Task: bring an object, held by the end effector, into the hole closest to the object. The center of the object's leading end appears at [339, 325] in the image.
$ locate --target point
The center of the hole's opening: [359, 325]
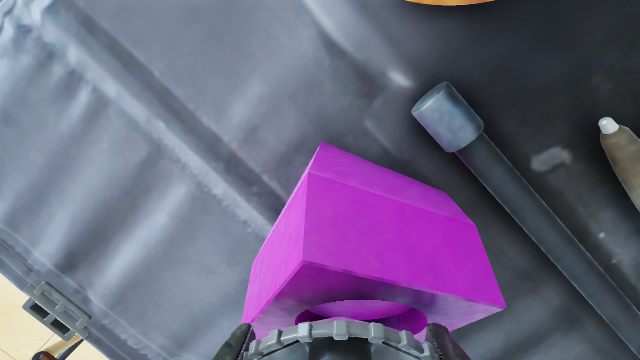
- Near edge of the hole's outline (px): [360, 299]
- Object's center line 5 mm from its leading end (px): [339, 342]
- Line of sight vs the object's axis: 64 deg
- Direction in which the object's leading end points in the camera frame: [0.03, -0.63, 0.78]
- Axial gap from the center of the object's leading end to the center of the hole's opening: 3 mm
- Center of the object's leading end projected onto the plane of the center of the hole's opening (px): [339, 315]

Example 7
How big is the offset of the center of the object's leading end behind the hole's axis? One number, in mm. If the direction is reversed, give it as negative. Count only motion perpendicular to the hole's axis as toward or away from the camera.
-10

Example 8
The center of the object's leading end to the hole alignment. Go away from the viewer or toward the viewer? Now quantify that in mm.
Away, 10 mm

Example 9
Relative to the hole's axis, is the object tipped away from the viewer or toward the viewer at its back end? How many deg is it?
Toward, 8 deg

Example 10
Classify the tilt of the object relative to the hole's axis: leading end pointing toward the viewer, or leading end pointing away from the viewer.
Away
